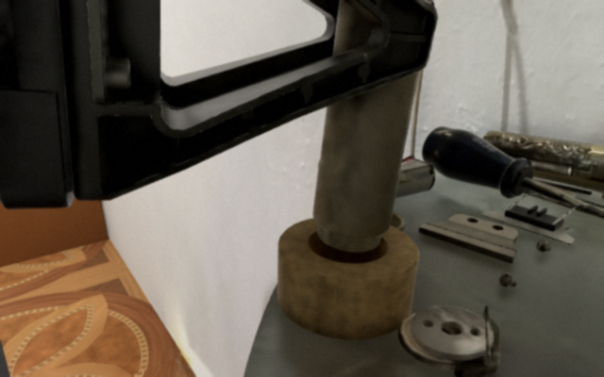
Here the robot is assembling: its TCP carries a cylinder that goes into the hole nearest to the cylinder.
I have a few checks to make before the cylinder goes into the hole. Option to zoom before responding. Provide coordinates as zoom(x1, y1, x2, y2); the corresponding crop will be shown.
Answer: zoom(240, 40, 510, 310)
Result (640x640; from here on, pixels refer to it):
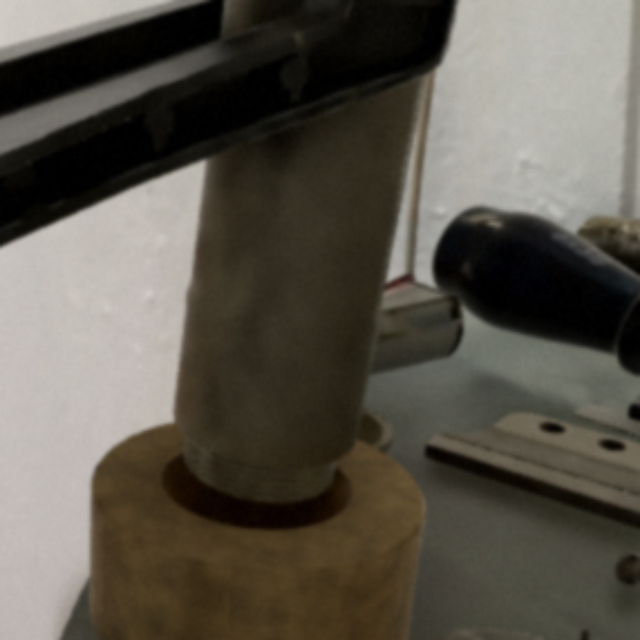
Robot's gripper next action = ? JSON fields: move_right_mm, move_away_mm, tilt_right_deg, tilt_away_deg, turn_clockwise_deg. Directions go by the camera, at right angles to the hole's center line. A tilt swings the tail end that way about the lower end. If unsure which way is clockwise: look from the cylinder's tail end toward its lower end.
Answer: {"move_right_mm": 0.0, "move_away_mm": -1.9, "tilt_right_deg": -4, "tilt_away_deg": 1, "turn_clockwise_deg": 0}
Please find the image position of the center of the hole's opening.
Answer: (256, 481)
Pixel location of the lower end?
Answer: (257, 465)
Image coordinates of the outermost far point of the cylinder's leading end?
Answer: (260, 433)
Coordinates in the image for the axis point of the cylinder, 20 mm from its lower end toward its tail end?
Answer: (280, 320)
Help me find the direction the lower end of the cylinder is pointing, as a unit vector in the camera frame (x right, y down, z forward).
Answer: [-0.10, 0.92, 0.38]
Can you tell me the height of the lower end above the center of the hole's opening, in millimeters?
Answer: 1
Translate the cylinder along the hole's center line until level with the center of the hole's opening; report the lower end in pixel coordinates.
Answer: (256, 474)
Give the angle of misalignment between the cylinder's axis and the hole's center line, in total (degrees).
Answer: 4.5
